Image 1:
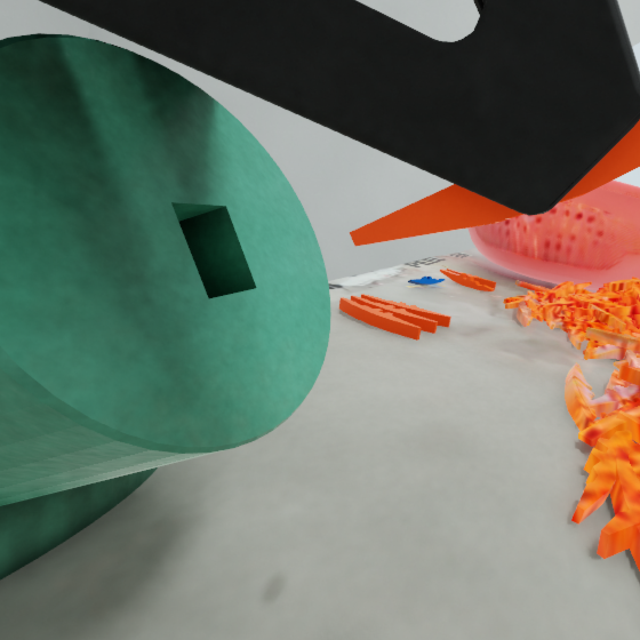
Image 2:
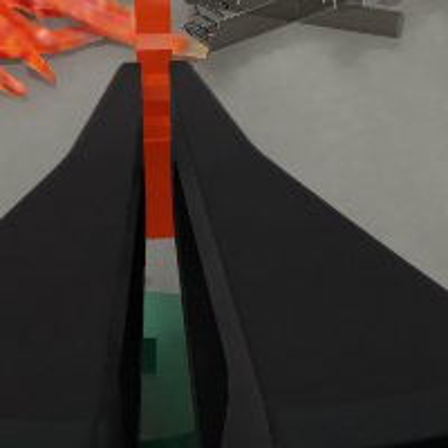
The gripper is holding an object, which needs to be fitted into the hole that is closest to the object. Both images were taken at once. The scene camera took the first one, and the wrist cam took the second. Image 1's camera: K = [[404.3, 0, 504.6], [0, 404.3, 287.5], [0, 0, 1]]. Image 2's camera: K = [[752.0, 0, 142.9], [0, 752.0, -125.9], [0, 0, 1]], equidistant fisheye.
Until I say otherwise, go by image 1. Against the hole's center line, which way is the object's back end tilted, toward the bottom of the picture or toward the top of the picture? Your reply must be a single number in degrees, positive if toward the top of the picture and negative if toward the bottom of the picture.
+6
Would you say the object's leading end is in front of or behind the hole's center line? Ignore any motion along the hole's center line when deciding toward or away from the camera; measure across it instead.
in front
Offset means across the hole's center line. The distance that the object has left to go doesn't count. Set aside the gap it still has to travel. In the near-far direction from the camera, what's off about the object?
It's too near the camera.
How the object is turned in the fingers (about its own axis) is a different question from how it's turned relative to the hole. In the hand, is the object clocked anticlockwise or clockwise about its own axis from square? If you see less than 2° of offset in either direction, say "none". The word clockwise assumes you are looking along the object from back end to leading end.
none
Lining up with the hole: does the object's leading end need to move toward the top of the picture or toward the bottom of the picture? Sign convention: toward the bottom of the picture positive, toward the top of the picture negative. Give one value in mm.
-3.8
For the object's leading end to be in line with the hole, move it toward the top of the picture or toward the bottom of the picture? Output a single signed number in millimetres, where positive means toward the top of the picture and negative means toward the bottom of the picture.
+3.8
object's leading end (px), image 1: (363, 239)
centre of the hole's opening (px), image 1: (218, 249)
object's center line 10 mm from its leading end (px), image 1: (446, 203)
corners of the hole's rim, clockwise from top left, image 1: (171, 202), (226, 206), (256, 288), (208, 298)
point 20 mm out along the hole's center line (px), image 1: (362, 203)
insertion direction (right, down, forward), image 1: [-0.96, 0.26, 0.11]
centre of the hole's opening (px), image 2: (131, 355)
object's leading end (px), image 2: (159, 236)
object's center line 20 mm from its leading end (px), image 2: (156, 126)
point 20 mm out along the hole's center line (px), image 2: (126, 253)
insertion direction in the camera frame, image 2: [0.03, 1.00, -0.06]
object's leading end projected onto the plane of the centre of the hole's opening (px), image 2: (162, 341)
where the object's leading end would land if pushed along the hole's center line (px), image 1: (197, 290)
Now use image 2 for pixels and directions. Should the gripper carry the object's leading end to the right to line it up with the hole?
no
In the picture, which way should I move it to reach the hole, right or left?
left
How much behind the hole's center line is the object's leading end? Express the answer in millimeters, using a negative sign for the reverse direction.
+4.4
